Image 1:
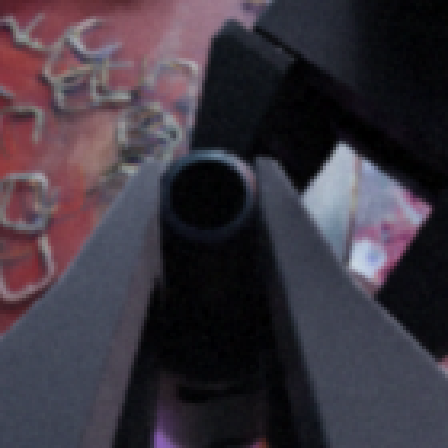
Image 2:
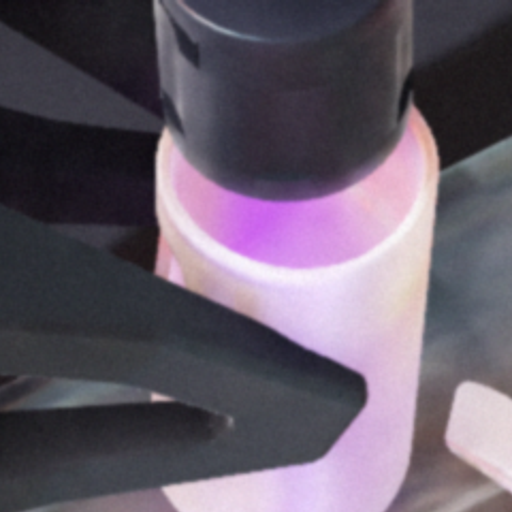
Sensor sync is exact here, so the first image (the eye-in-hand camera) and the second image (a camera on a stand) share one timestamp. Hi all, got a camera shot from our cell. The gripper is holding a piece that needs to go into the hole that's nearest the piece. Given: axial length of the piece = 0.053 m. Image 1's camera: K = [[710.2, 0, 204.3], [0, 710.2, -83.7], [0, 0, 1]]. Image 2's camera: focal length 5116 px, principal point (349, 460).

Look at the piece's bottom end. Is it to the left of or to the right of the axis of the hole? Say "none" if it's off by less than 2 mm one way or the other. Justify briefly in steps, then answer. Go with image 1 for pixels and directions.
Lower end at (213, 366), hole at (200, 379)
Gap along the axis ≈ 8.4 mm
Pushed straight in, it lands at (214, 382)
Its miss has a component of 13.6 px to the right
Scale that way ≈ 5.45 px/mm
Offset = 13.6 / 5.45 = 2.5 mm
=> right
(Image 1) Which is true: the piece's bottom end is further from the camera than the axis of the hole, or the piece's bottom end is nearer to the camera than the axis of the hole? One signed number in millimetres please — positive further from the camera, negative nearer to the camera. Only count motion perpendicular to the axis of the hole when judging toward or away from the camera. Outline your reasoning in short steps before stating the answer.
Image 1: lower end at (213, 366), hole at (200, 379)
Image 2: lower end at (287, 101), hole at (297, 162)
Let g be the gap along the axis, d the offset away from image 1's camera, and s the offset to the right in image 1
s ≈ 2.5 mm
In image 1 it looks 1.6 mm out along the axis: 0.29 g + 0.96 d - 0.03 s = 1.6
In image 2 it looks 6.6 mm out along the axis: 0.59 g - 0.65 d + 0.48 s = 6.6
Solving: g = 8.3 mm, d = -0.8 mm
=> -0.8
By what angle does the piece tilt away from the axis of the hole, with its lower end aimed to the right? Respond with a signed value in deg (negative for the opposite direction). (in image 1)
-1
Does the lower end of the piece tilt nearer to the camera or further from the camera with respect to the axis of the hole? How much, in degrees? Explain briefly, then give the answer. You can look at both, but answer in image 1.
If it were straight, the piece would be seen about 17° from end-on
It's seen about 22° from end-on
Its tail end leans 22 - 17 = 5° further from the camera, so its lower end points nearer to the camera
=> nearer, 5°
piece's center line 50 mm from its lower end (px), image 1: (207, 205)
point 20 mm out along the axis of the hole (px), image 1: (196, 338)
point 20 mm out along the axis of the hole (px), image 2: (304, 53)
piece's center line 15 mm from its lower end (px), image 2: (284, 23)
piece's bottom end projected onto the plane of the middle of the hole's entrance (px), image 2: (284, 146)
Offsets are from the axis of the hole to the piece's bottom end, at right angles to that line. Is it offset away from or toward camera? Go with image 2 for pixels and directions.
Away
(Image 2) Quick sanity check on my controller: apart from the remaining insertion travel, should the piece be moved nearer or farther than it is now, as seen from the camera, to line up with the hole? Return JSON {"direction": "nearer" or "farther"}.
{"direction": "nearer"}
